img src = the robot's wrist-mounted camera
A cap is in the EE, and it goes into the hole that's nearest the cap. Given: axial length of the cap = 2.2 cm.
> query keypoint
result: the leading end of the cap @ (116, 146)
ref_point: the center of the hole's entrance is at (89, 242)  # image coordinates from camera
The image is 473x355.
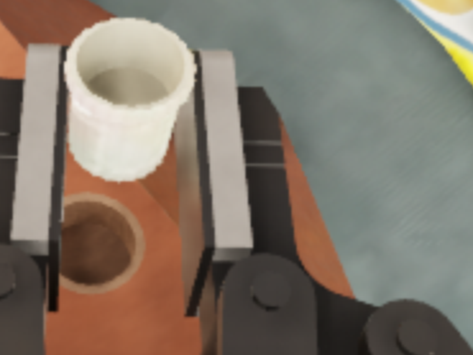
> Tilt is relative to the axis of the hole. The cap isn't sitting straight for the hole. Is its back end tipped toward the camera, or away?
Away

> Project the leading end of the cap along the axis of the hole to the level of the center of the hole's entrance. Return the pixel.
(106, 224)

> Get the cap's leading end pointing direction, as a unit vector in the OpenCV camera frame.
[-0.03, 0.58, 0.82]

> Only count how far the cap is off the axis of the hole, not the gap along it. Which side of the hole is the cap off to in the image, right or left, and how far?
Right, 3.0 mm

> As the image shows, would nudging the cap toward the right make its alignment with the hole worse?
Yes

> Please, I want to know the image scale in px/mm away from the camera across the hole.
4.7

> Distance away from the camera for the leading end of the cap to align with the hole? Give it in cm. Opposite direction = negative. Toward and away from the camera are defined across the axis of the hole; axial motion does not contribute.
-0.42

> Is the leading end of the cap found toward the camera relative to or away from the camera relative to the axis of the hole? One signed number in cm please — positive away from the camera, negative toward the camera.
0.42

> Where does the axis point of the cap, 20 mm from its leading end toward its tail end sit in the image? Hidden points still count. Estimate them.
(125, 69)

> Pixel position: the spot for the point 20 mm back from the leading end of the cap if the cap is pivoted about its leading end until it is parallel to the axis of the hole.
(124, 87)

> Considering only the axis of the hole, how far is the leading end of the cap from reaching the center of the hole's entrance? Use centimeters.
3.49 cm

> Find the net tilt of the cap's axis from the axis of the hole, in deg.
9.3 degrees
